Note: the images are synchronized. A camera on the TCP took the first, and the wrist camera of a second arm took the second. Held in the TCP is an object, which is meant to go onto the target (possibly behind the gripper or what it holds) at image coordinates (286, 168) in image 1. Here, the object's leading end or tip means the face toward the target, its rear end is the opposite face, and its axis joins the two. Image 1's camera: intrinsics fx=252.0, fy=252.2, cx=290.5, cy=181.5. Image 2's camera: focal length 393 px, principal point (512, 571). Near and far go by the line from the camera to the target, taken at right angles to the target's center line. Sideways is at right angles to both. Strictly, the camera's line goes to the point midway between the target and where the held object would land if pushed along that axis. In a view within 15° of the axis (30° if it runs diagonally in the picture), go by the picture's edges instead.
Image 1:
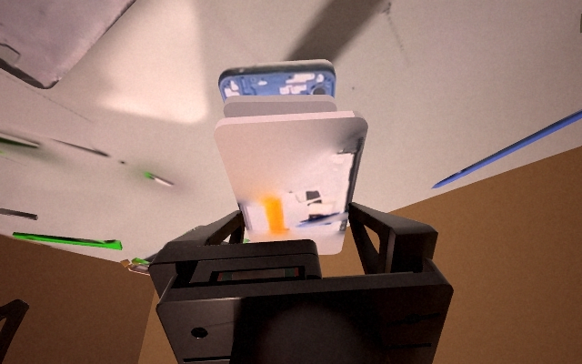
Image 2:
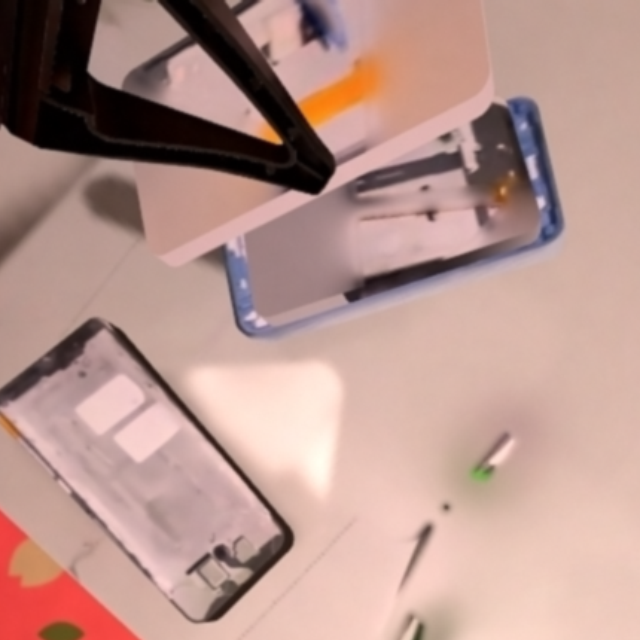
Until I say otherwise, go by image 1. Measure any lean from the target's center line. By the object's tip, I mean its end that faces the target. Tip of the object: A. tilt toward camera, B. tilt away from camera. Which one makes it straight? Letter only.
A

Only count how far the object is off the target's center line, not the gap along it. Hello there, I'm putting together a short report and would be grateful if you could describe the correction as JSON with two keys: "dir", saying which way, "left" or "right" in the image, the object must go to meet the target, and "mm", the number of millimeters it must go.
{"dir": "left", "mm": 5}

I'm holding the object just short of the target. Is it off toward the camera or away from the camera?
It's off toward the camera.
